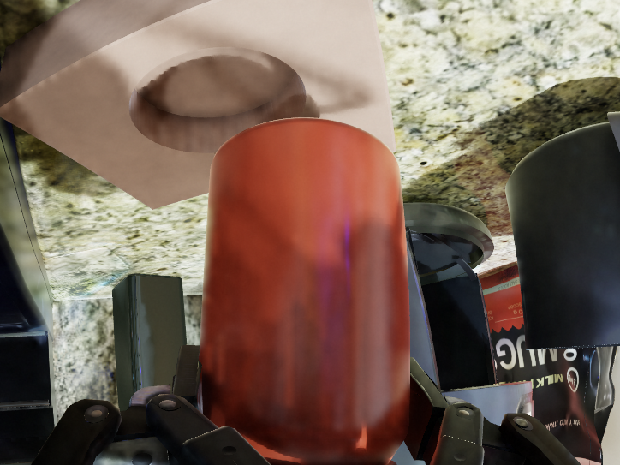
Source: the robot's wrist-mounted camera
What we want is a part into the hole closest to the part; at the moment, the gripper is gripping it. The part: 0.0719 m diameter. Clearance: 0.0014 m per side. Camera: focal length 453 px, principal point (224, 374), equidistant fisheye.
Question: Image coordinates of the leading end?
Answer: (304, 167)
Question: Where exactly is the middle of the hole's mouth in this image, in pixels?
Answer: (218, 107)
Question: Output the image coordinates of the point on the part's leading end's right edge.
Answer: (392, 171)
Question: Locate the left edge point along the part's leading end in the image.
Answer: (216, 168)
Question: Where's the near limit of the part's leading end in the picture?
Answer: (305, 114)
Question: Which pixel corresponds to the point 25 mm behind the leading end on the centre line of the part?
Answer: (305, 225)
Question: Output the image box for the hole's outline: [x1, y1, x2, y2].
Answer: [129, 47, 306, 153]
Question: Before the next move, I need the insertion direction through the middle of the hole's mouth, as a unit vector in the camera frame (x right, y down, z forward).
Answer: [-0.09, -0.99, 0.08]
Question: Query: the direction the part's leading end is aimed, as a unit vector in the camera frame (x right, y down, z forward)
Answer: [0.04, -1.00, 0.08]
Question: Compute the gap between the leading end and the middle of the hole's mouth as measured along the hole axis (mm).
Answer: 37
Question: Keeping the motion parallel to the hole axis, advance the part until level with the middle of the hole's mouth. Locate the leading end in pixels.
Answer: (290, 95)
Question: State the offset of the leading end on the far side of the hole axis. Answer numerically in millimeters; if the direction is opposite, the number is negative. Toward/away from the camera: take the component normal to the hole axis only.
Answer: -2
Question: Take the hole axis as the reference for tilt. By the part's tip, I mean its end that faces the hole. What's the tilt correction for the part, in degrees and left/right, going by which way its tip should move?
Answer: 8° left
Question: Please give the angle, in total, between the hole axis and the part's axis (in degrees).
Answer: 8
